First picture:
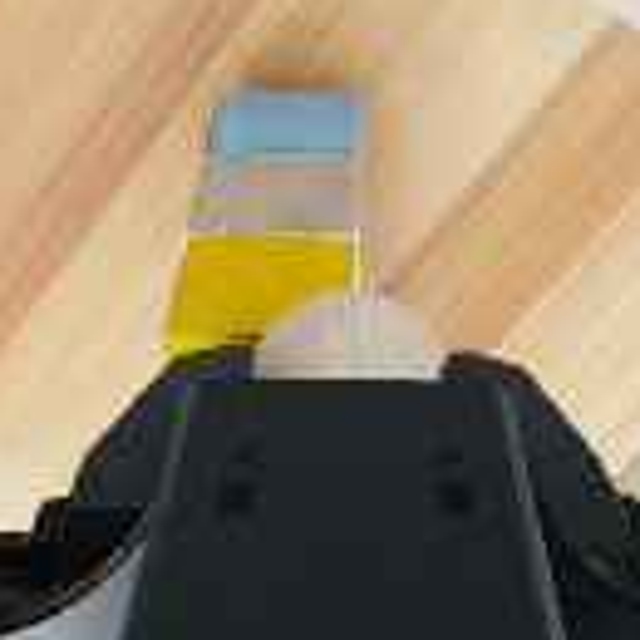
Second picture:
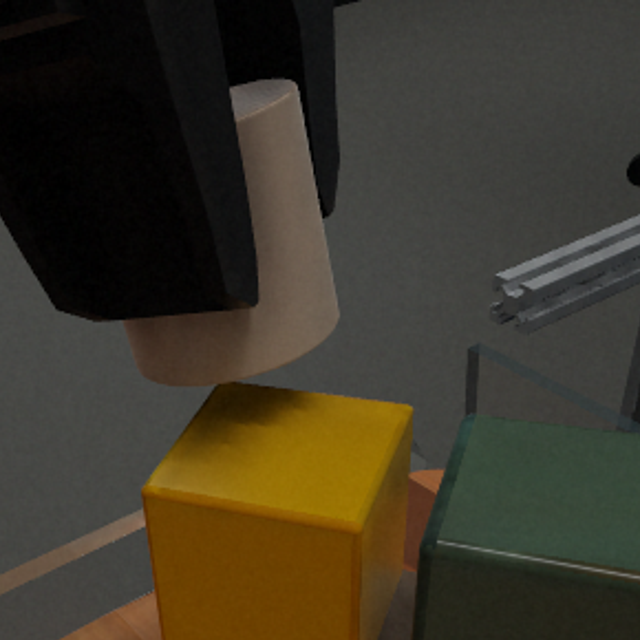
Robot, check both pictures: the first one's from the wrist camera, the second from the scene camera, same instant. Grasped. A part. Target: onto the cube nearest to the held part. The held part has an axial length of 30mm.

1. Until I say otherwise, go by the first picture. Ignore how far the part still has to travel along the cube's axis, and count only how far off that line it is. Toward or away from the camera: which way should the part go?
Away from the camera
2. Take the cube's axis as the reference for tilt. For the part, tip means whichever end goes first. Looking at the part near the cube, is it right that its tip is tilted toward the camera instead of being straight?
No
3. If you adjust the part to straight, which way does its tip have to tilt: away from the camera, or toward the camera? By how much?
Toward the camera, 11 degrees
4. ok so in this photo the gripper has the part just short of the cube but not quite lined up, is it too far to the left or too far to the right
too far to the right
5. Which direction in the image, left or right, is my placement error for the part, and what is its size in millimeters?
Right, 13.4 mm
